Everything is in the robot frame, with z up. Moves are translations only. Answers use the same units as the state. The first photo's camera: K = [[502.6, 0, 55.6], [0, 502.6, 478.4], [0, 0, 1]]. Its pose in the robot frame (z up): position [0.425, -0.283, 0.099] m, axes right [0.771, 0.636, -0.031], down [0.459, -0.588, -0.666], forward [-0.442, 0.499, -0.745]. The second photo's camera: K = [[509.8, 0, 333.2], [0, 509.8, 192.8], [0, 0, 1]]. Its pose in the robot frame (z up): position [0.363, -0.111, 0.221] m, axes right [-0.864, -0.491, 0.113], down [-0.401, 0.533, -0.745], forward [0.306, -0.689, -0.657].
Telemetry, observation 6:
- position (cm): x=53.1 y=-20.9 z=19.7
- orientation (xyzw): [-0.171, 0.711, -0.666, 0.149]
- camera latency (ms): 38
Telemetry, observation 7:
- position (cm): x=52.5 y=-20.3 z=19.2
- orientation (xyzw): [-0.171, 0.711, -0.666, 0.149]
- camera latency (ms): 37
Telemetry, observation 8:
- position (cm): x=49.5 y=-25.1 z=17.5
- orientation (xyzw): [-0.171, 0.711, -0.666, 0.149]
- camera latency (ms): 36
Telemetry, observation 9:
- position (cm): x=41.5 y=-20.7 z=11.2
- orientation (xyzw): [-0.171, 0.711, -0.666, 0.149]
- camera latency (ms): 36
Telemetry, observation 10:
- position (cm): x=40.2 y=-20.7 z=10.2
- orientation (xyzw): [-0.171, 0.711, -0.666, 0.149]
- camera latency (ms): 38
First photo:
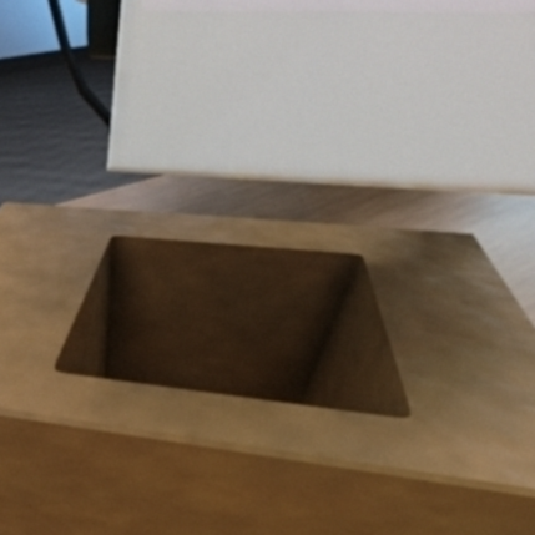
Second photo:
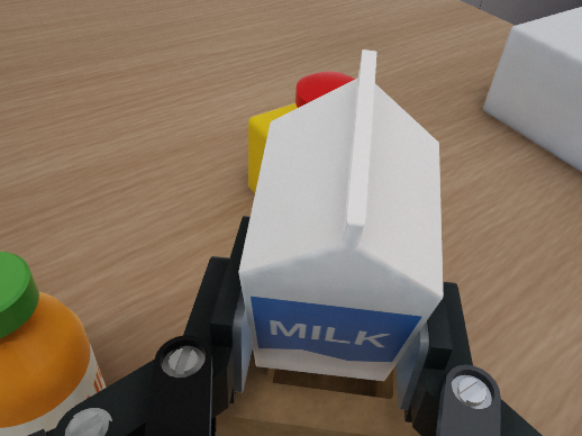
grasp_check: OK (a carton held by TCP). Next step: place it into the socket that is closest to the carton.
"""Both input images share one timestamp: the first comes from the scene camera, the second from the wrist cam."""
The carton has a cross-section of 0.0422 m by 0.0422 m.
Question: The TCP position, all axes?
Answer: x=40.2 y=-20.7 z=10.2

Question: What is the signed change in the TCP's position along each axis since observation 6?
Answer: x=-12.9 y=0.2 z=-9.5

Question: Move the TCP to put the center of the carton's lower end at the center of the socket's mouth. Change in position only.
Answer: x=-0.3 y=-0.4 z=-1.7

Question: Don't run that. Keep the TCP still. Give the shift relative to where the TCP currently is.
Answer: x=0.0 y=0.0 z=0.0
